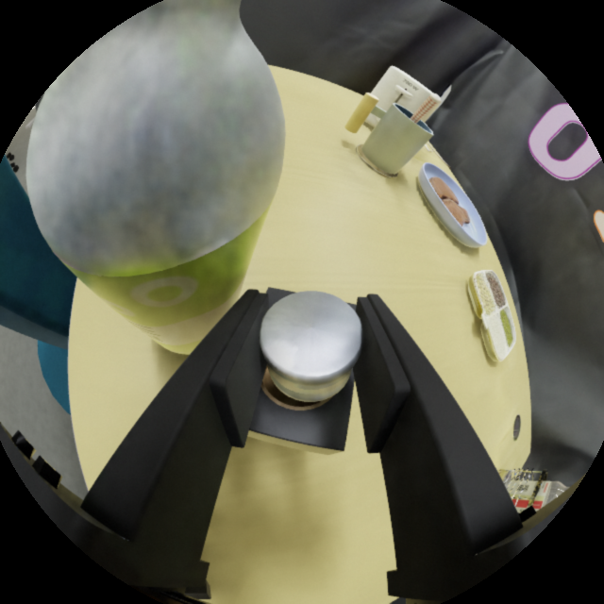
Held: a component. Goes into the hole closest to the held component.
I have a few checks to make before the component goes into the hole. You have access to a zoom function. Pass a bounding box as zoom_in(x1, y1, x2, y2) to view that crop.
zoom_in(220, 270, 410, 460)
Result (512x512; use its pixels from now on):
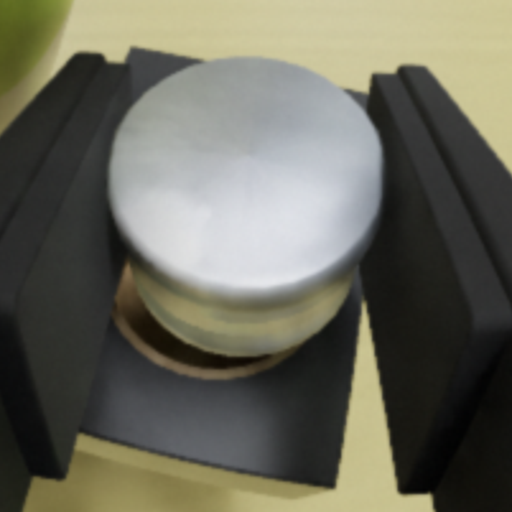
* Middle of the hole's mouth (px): [216, 267]
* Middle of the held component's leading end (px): [243, 251]
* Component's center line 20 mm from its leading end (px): [247, 169]
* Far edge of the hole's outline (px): [231, 179]
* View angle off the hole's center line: 24°
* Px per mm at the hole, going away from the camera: 5.9
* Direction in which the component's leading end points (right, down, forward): [0.01, 0.64, 0.77]
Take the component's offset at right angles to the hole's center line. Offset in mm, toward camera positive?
4.0 mm
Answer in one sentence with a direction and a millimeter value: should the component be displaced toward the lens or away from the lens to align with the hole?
It should be displaced 4.0 mm away from the lens.
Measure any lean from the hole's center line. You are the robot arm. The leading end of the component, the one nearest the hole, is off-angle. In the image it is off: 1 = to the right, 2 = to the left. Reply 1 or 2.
1
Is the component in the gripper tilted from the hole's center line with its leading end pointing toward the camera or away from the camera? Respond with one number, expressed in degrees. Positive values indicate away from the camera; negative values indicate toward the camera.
1
